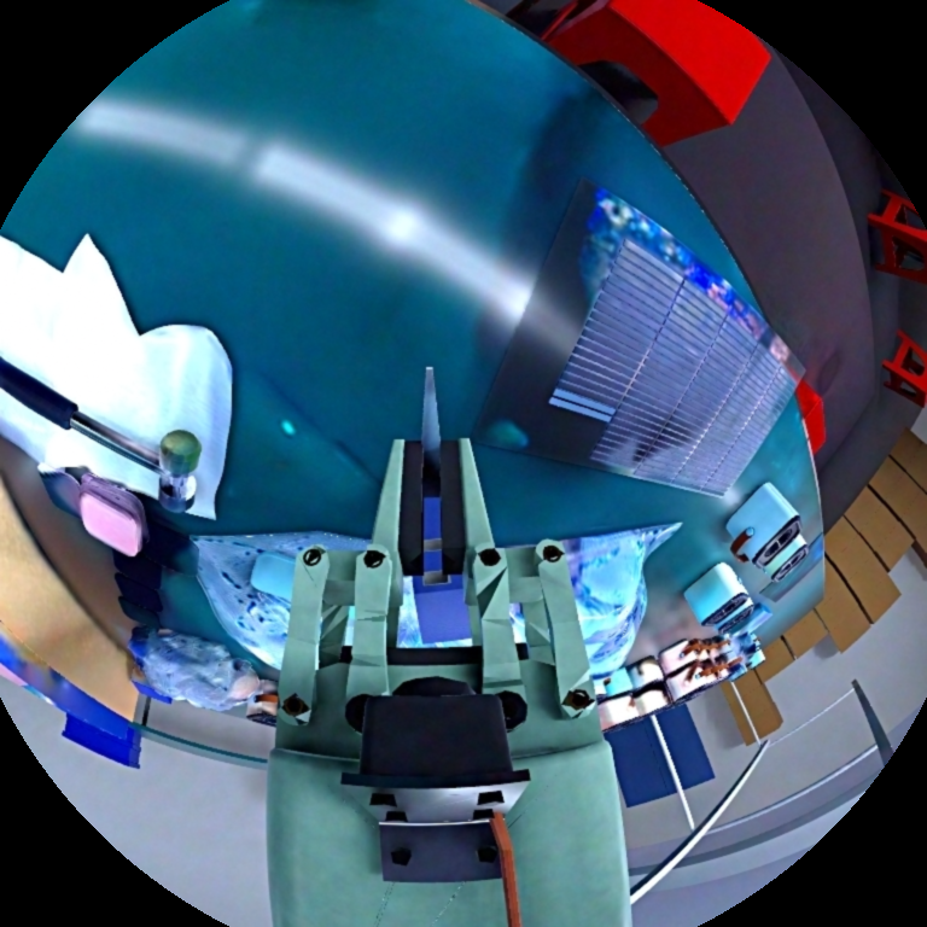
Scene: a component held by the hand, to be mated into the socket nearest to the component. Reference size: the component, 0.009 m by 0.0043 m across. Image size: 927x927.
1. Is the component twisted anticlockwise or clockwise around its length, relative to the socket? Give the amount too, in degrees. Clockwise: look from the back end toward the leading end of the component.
clockwise, 5 degrees

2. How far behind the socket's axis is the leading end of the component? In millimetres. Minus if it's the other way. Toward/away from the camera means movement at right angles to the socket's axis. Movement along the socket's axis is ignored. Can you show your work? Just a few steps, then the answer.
Leading end at x=432, y=494, socket at x=431, y=545
Gap along the axis ≈ 38.2 mm
Pushed straight in, it lands at x=435, y=547
Its miss has a component of 2.5 px toward the viewer
Scale that way ≈ 1.44 px/mm
Offset = 2.5 / 1.44 = 1.7 mm
Answer: -1.7
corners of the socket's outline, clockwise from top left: x=420, y=541, x=442, y=538, x=443, y=549, x=421, y=551
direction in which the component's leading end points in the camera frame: [-0.03, 0.79, 0.61]
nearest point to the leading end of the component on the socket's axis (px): x=428, y=492
